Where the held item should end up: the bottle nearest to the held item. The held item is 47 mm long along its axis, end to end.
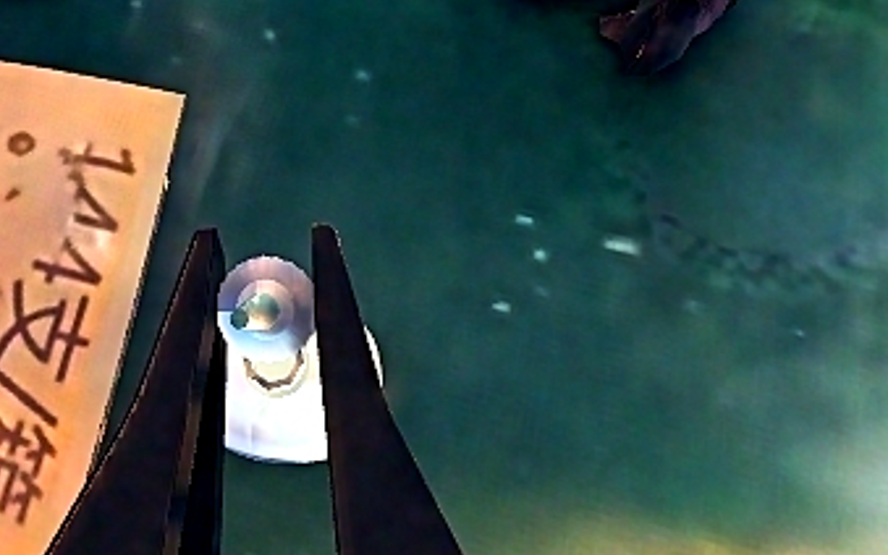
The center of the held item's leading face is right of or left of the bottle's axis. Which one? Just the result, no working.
Right
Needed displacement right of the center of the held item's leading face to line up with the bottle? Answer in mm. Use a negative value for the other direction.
-2.3
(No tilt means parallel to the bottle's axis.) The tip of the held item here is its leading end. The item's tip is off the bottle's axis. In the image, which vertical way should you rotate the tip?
Down
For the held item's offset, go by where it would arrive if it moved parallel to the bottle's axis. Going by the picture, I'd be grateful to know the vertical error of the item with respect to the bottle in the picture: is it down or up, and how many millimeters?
Up, 4.5 mm
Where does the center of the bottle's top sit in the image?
x=272, y=357
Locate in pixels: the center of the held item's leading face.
x=271, y=307
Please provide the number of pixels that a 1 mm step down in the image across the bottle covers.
5.2
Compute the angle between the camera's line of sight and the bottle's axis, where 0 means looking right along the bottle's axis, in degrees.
7°
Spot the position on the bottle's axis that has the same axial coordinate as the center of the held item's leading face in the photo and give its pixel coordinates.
x=258, y=335
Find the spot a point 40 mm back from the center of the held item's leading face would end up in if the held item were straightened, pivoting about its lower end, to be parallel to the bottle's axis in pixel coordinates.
x=246, y=253
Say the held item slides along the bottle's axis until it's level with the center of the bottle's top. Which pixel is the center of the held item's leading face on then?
x=283, y=334
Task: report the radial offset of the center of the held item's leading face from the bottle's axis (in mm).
5.1 mm
